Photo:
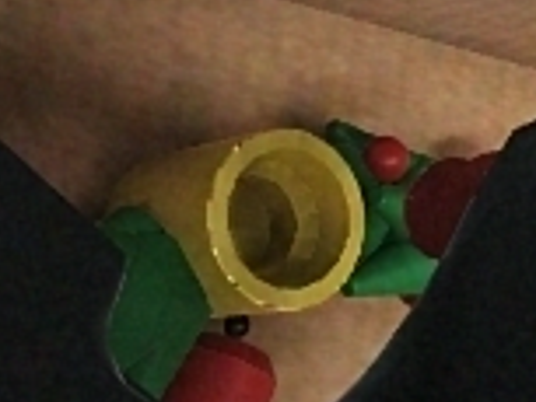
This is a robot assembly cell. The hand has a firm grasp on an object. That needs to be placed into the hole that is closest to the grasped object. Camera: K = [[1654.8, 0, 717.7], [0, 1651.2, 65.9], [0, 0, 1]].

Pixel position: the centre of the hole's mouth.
(290, 217)

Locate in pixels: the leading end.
(441, 207)

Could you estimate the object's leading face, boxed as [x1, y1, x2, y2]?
[398, 156, 483, 257]

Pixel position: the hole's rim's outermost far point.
(349, 208)

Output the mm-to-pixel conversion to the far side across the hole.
6.5

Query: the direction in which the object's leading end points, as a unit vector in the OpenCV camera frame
[-0.70, -0.09, 0.71]

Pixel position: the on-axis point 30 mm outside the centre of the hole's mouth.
(432, 194)

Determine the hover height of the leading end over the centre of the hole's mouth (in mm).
32.2 mm

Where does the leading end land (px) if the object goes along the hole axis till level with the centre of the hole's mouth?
(287, 230)

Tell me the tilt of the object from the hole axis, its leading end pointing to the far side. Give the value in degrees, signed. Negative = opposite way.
+5

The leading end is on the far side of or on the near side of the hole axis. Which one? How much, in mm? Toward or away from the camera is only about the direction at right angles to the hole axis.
near side, 0.7 mm

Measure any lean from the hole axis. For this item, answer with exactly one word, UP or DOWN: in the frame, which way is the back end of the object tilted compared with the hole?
DOWN

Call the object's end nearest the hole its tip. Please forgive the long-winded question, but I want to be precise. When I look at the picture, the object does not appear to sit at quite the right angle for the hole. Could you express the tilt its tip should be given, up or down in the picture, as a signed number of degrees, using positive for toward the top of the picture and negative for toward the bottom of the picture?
-13°

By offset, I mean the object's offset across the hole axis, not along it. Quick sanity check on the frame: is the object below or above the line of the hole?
Below

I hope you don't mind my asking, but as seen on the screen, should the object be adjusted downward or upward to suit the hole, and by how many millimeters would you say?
Upward, 1.6 mm
